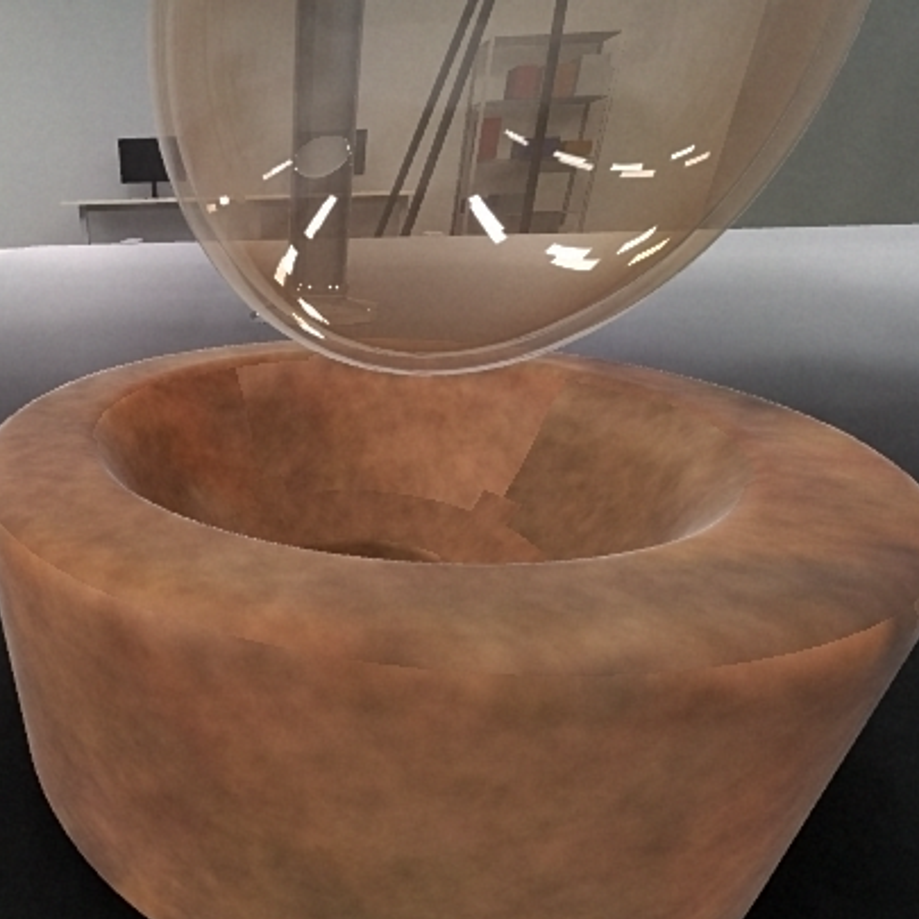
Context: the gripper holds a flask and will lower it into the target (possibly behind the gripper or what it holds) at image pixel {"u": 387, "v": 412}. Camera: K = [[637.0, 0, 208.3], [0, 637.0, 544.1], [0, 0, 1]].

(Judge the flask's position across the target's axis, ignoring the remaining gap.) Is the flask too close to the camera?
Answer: No.

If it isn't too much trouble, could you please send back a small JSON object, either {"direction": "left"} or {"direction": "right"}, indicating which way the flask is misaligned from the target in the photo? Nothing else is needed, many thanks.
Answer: {"direction": "right"}

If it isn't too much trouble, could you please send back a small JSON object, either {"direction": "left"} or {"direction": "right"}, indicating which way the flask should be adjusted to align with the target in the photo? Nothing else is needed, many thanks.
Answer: {"direction": "left"}
